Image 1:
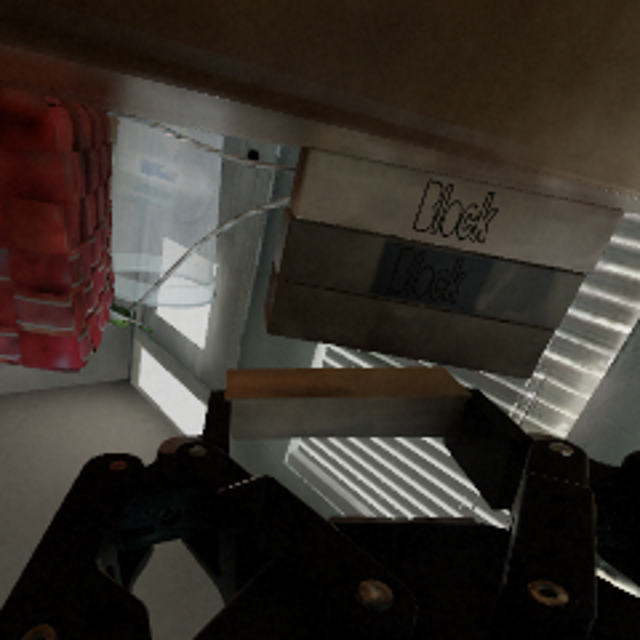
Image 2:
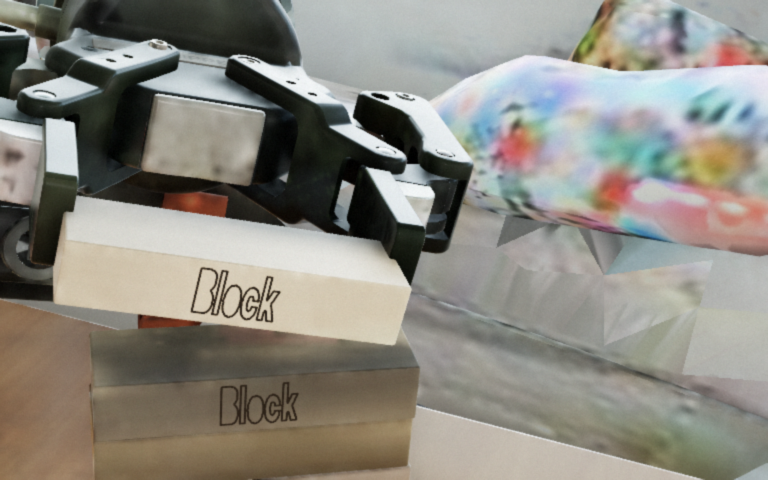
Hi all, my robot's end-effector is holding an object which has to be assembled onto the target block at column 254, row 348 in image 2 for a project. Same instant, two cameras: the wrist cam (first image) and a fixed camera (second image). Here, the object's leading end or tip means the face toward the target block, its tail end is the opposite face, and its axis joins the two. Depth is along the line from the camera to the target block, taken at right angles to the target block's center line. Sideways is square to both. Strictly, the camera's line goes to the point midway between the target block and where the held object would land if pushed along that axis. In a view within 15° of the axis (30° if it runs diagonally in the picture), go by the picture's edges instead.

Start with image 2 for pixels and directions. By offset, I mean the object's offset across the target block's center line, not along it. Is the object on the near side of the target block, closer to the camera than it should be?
Yes
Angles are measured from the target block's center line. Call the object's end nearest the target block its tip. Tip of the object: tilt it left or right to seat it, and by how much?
Right by 11°
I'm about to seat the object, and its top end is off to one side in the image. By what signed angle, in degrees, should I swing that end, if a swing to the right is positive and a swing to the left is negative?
-11°
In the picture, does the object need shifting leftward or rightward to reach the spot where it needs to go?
It needs shifting rightward.
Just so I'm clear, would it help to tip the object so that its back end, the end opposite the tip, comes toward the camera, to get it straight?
Yes
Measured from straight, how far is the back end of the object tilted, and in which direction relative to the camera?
4°, away from the camera
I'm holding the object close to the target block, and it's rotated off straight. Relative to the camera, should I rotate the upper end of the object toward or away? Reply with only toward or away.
toward
